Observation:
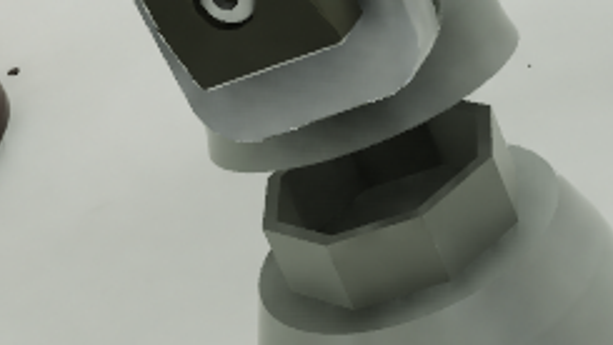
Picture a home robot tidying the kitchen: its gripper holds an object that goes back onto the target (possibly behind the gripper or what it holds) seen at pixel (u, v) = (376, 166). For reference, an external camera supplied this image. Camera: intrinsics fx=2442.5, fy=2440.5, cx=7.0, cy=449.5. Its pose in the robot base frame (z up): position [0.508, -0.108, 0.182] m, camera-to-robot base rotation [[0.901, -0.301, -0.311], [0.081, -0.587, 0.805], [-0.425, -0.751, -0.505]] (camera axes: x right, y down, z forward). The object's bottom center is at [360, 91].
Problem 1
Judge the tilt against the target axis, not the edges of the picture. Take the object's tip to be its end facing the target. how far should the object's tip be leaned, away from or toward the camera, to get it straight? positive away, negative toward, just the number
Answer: +9°

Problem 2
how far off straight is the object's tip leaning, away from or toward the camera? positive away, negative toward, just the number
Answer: -9°

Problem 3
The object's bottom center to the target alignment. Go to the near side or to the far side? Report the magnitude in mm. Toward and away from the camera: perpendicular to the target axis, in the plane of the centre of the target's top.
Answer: 0.6 mm to the far side

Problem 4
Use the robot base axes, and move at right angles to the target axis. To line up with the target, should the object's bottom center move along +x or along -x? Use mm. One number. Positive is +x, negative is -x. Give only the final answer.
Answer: -1.5

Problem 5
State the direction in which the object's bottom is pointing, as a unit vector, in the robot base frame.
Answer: [0.00, -0.15, -0.99]

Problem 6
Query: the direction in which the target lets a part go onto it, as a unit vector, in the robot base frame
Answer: [0.00, 0.00, -1.00]

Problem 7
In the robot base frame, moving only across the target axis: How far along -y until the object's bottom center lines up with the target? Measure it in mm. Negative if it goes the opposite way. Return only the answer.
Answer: -0.4
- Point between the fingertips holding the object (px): [377, 24]
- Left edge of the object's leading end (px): [208, 155]
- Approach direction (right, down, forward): [0.43, 0.75, 0.51]
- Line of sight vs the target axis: 62°
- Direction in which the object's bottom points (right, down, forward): [0.40, 0.83, 0.38]
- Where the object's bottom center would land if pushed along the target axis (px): [391, 163]
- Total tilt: 9°
